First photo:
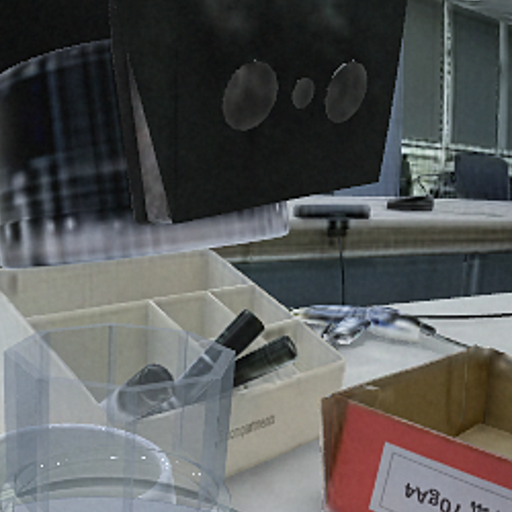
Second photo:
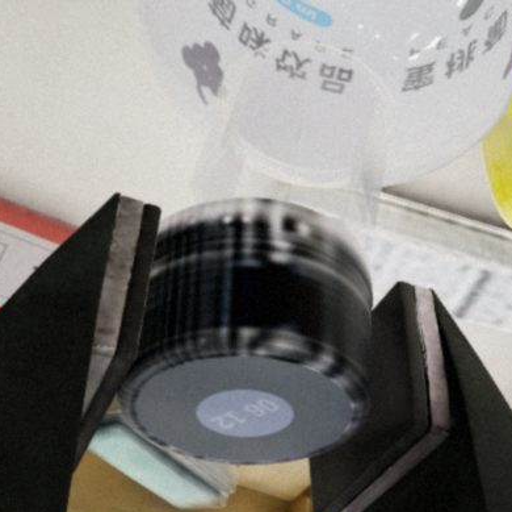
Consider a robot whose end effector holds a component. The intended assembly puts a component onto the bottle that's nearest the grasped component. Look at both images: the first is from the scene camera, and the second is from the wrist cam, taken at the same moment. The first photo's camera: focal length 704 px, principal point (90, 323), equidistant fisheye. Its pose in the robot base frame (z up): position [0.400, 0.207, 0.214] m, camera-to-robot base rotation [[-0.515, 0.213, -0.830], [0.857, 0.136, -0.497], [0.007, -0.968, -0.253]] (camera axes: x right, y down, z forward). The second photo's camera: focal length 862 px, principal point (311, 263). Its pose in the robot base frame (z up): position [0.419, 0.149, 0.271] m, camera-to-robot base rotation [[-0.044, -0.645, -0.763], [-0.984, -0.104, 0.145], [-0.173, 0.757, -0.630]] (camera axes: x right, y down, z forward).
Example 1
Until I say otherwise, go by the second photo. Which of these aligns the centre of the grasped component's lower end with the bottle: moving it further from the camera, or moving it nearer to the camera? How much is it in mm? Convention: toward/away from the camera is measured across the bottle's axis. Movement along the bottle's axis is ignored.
nearer, 1.9 mm
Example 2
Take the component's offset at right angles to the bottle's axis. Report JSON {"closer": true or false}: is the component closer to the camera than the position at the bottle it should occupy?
{"closer": false}
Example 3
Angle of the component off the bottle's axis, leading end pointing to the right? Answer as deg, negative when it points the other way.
-10
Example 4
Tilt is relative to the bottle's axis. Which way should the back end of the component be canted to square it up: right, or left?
It should be canted left.
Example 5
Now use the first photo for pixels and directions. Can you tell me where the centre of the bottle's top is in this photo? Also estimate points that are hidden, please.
(122, 350)
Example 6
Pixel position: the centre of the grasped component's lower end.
(145, 249)
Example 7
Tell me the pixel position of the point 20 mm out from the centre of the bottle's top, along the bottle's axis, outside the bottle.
(125, 171)
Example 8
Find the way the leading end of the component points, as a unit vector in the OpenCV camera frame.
[0.13, 0.98, 0.13]
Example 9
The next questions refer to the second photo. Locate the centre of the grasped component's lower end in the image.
(250, 277)
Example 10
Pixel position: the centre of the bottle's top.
(280, 208)
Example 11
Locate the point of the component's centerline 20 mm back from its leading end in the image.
(244, 412)
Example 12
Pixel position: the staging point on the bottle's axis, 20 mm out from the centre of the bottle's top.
(249, 323)
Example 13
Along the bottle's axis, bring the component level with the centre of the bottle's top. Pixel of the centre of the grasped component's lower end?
(268, 214)
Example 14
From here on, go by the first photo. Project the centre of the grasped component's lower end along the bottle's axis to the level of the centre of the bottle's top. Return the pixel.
(142, 350)
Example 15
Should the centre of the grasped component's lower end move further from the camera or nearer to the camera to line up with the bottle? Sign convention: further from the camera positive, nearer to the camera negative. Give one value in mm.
-0.5
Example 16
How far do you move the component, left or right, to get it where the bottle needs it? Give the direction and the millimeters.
2.4 mm left
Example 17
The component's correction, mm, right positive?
-2.4 mm
